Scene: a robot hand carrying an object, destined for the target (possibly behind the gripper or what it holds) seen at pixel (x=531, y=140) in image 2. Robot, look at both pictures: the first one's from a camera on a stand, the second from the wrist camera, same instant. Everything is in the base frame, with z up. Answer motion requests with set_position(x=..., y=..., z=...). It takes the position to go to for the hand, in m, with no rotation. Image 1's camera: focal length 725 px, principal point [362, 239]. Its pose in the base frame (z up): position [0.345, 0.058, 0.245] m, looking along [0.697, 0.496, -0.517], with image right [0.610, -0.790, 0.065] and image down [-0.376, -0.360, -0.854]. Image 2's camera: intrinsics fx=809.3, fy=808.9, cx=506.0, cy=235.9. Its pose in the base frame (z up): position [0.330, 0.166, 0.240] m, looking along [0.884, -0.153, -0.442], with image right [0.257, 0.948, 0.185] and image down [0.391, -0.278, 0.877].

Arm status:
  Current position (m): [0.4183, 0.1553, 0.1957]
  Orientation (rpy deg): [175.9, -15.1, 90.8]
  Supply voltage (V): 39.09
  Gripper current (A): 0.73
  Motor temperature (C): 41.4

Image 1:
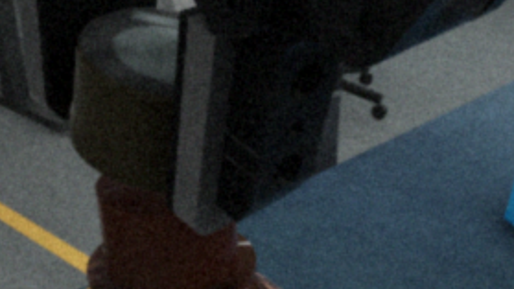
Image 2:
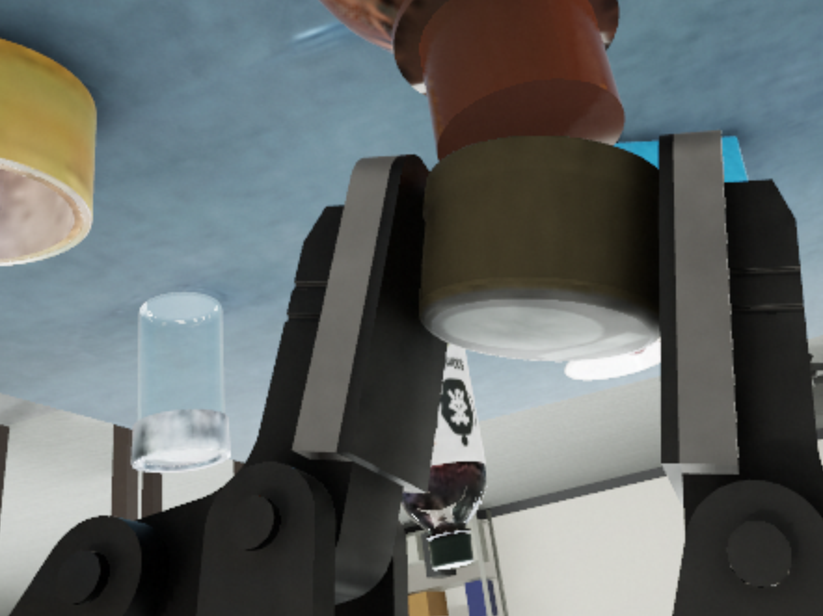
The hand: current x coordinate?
0.4183 m
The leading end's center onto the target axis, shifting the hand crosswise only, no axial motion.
set_position(x=0.4182, y=0.1549, z=0.1957)
